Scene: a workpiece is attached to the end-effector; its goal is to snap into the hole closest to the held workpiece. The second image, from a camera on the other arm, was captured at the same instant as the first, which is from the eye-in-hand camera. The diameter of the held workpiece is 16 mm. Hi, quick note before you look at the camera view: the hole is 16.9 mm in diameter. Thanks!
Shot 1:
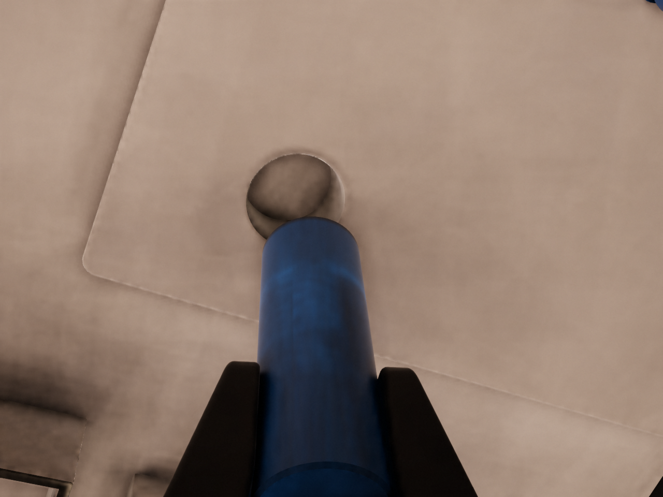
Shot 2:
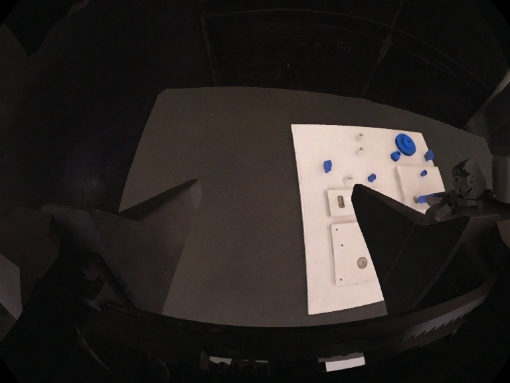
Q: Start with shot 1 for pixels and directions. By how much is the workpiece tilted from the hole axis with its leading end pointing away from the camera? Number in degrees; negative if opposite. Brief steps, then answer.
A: Leading end at [310, 255]
30 mm back along its center line: [317, 388]
If it were straight, that would be at [345, 350]
The difference has a component of 28.9 px away from the camera
At about 6.49 px/mm, that's 28.9 / 6.49 = 4.5 mm
Its tail end leans asin(4.5 / 30) = 9° that way, so its leading end points towards the camera
Answer: -9
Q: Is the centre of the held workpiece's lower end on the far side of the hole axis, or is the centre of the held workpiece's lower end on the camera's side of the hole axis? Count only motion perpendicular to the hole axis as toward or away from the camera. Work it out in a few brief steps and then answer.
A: Shot 1: leading end at [310, 255], hole at [296, 202]
Shot 2: leading end at [420, 199], hole at [416, 199]
Let g be the gap along the axis, d the offset away from shot 1's camera, and s the offset to the right in shot 1
s ≈ -0.9 mm
In shot 1 it looks 9.1 mm out along the axis: 0.36 g + 0.93 d + 0.01 s = 9.1
In shot 2 it looks 9.3 mm out along the axis: 0.71 g + 0.29 d + 0.64 s = 9.3
Solving: g = 11.8 mm, d = 5.2 mm
Answer: far side
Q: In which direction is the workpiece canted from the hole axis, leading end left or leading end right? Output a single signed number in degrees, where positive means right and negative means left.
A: 10
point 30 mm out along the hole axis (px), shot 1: [323, 274]
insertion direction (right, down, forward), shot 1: [-0.17, -0.39, 0.90]
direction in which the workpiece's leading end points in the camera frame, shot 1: [-0.05, -0.57, 0.82]
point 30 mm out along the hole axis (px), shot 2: [424, 194]
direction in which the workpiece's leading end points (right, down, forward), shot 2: [0.05, 0.13, 0.99]
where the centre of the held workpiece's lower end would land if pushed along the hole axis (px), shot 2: [417, 201]
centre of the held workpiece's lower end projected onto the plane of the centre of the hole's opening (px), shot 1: [301, 229]
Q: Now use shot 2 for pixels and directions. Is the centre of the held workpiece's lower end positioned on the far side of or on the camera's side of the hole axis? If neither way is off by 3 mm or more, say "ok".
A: ok
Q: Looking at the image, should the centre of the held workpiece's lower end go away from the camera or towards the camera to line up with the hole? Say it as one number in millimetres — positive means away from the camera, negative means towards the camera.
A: -1.5
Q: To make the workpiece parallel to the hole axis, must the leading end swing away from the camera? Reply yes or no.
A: no
